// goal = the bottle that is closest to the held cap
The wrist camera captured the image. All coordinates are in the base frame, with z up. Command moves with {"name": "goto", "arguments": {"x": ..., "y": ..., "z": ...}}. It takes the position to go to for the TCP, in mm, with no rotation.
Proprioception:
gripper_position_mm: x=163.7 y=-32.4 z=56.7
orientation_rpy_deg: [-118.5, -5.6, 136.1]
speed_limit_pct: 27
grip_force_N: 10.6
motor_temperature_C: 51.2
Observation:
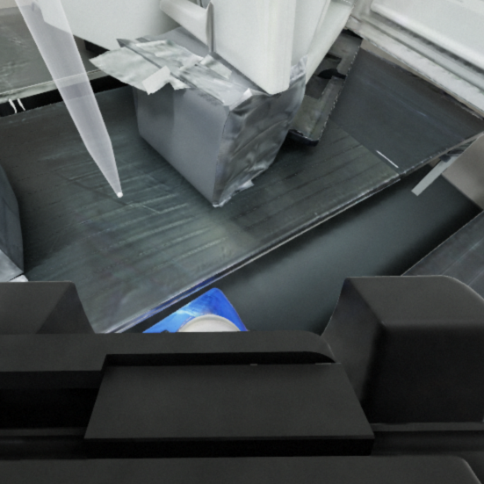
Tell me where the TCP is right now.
x=163.7 y=-32.4 z=56.7
